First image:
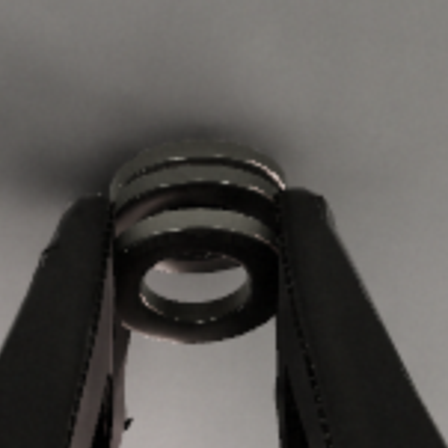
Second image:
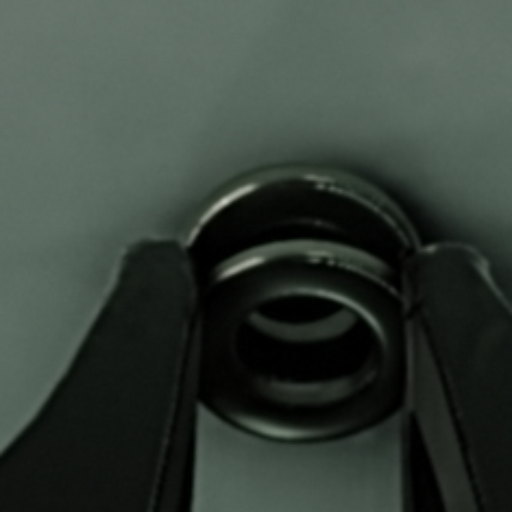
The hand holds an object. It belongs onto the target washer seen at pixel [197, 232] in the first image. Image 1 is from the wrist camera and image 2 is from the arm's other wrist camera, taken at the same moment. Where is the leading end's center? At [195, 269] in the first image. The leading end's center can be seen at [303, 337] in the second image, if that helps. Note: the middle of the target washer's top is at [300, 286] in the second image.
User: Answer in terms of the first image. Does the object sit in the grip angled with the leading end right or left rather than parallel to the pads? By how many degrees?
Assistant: Hard to tell from this view: probably between 30° left and 5° right. A closer look or another angle would help.
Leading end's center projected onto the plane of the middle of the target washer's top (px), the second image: [303, 306]
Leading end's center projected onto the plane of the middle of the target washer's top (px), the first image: [194, 223]
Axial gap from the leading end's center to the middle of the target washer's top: 4.4 mm
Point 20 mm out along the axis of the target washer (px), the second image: [301, 439]
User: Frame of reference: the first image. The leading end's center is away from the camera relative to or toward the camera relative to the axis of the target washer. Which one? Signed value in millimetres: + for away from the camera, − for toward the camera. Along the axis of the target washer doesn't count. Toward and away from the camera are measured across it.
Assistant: -1.9
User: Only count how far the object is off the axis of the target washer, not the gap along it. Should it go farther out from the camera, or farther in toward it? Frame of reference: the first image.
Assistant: Farther out from the camera, 1.9 mm.
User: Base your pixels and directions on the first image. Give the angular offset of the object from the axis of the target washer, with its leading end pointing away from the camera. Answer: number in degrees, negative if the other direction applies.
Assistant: 7
